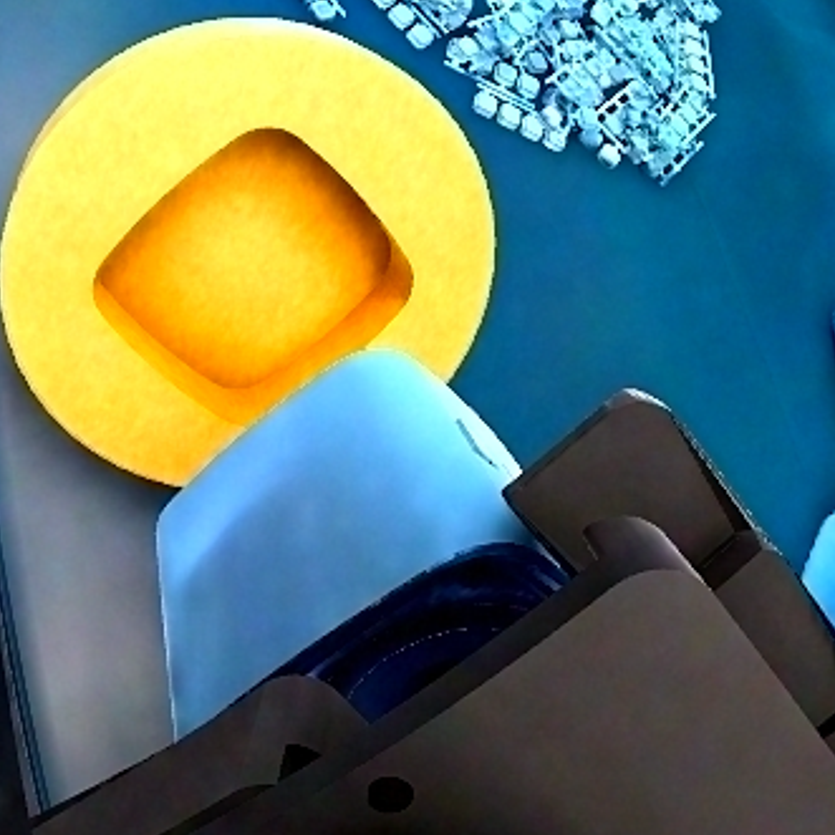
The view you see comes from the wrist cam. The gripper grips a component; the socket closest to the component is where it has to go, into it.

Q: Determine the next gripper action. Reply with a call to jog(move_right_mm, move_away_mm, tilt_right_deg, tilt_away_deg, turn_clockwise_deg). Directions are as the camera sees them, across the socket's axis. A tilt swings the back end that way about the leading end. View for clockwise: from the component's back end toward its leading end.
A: jog(0.3, -27.5, 1, 2, 0)
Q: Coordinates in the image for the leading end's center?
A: [353, 520]
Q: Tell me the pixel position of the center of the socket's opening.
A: [258, 287]
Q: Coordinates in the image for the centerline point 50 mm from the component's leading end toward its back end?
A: [415, 680]
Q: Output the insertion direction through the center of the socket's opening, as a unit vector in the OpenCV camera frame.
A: [-0.20, -0.42, 0.89]
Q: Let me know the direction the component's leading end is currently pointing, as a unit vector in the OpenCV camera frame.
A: [-0.17, -0.39, 0.90]
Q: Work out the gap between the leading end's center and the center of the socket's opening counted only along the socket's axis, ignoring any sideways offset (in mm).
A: 72.7 mm
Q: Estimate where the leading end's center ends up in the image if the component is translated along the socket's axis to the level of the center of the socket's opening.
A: [288, 364]
